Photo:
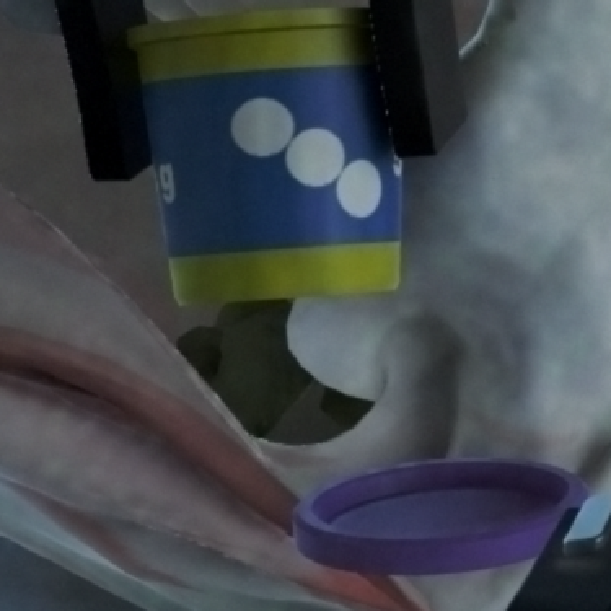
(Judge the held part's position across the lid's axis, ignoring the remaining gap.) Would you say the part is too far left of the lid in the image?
Yes

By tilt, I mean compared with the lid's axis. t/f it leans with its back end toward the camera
false
